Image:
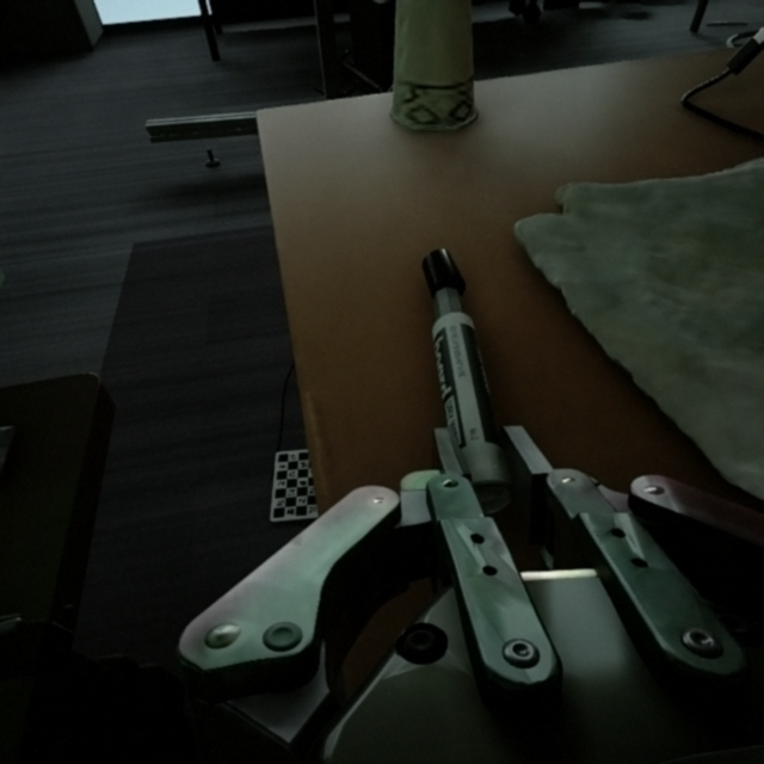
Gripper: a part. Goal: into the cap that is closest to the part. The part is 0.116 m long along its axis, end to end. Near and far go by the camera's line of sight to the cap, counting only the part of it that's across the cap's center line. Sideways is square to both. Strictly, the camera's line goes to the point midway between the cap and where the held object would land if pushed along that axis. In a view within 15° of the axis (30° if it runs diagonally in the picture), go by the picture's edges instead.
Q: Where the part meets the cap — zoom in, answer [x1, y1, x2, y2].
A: [370, 260, 500, 390]
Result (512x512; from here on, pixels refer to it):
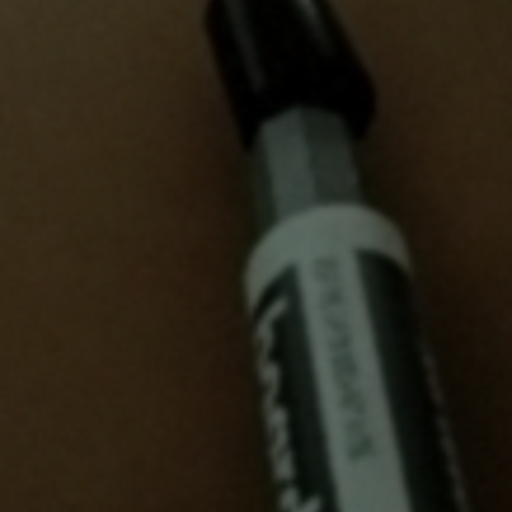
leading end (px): [303, 152]
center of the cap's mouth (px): [309, 120]
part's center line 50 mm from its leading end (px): [353, 410]
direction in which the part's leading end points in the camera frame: [-0.01, -0.66, 0.75]
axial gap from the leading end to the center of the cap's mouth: 3.7 mm
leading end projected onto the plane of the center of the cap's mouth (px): [295, 134]

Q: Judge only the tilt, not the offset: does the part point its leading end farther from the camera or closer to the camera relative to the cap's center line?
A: farther

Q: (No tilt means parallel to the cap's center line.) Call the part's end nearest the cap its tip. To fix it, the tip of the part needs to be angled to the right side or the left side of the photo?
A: It needs to be angled to the left side.

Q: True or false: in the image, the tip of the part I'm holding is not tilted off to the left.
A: True
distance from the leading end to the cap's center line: 2.5 mm
